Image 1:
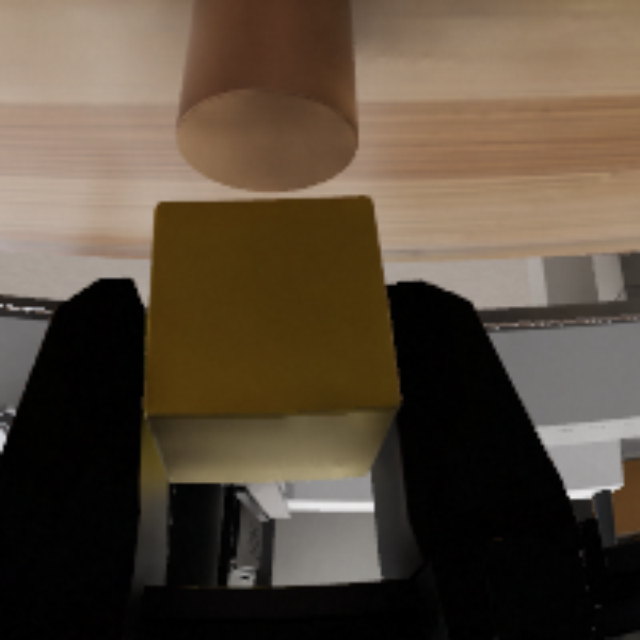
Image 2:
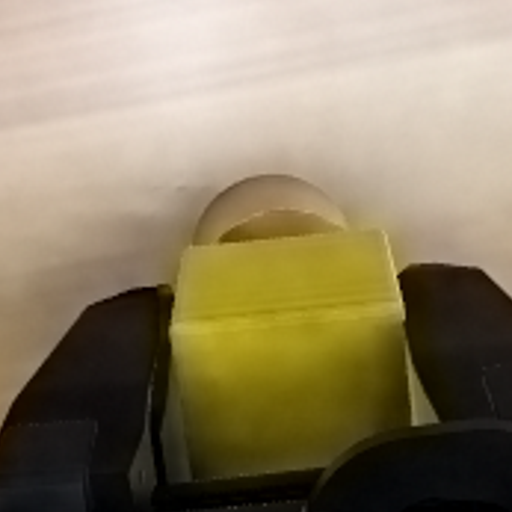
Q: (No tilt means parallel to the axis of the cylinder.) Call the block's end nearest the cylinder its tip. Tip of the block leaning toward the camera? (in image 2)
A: Yes
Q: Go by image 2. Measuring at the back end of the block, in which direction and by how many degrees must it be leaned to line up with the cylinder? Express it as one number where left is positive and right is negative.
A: -5.0°
